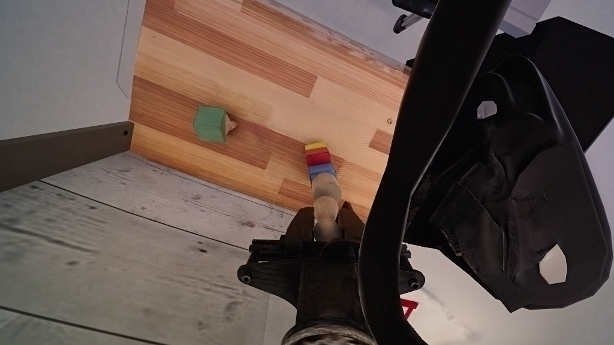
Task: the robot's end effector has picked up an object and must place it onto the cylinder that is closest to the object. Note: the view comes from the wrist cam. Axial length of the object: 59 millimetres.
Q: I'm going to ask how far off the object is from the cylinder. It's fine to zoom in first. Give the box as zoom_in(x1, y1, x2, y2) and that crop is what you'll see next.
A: zoom_in(270, 170, 390, 290)
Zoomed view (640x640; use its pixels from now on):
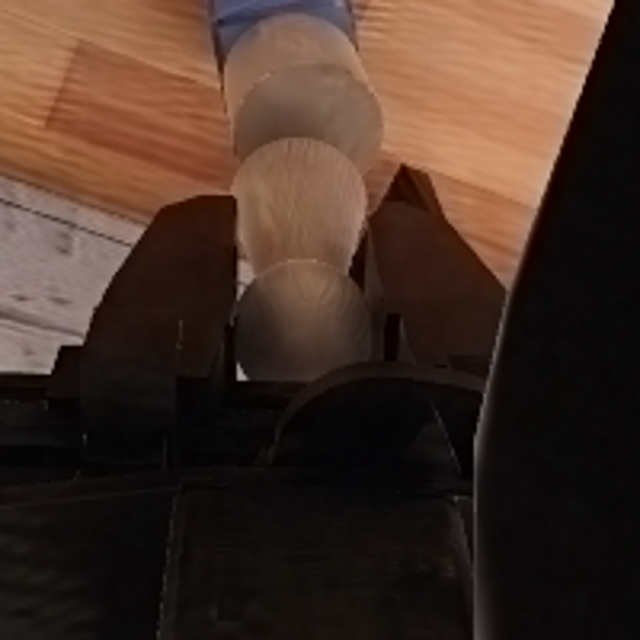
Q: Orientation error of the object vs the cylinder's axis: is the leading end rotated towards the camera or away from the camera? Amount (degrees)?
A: away, 7°
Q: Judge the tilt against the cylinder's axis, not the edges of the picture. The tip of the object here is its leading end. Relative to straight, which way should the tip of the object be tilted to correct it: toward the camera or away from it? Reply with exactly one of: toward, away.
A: toward
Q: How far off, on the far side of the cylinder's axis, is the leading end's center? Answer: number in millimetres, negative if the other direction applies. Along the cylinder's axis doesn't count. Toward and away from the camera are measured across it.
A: 4.7
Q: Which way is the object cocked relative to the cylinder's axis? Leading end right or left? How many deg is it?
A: right, 4°
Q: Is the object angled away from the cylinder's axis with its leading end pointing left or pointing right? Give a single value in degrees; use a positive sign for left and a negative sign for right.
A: -4
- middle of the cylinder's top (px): (308, 133)
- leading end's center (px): (297, 200)
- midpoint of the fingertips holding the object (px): (301, 255)
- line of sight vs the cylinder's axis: 25°
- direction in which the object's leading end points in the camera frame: [0.06, -0.23, 0.97]
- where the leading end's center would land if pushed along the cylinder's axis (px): (288, 161)
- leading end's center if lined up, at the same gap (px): (319, 170)
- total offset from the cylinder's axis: 6.9 mm
